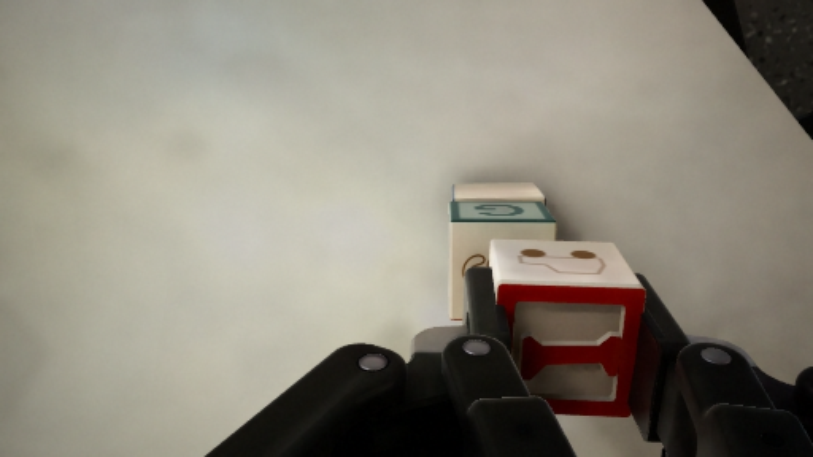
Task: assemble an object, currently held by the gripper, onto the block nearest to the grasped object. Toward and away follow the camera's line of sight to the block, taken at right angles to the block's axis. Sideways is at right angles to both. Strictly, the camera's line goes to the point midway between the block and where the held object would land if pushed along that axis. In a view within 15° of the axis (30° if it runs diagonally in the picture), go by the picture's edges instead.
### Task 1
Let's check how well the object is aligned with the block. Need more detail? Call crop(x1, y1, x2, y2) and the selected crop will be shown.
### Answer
crop(400, 130, 670, 400)
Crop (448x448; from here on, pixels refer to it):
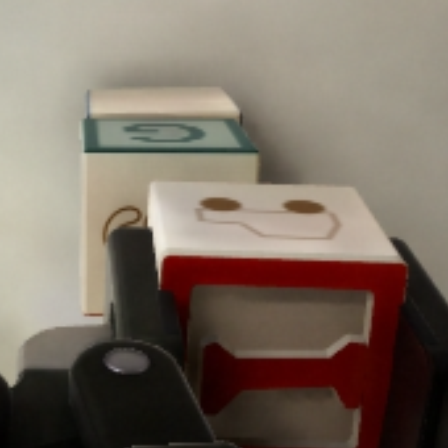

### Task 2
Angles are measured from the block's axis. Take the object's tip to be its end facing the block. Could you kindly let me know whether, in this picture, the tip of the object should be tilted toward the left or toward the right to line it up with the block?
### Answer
The tip should be tilted toward the left.

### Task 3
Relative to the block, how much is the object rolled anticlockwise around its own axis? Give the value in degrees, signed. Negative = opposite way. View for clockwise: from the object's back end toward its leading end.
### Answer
-1

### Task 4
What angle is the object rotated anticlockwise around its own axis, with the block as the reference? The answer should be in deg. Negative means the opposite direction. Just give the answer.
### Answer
-1

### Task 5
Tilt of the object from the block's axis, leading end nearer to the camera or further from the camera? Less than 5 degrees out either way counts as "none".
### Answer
none

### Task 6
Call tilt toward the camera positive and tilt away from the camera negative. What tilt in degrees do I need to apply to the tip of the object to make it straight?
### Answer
-4°

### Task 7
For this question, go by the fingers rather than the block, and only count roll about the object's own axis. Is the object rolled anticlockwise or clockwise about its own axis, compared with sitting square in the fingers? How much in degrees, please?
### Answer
anticlockwise, 1 degree
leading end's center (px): (244, 276)
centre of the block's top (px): (169, 235)
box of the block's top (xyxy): [80, 149, 262, 320]
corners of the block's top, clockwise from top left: (81, 149), (262, 150), (255, 320), (80, 318)
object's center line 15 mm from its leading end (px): (258, 318)
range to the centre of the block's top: 20.5 cm
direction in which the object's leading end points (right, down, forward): [0.06, -0.30, 0.95]
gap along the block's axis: 25.0 mm
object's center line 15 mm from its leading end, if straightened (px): (260, 311)
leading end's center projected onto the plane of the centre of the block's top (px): (224, 229)
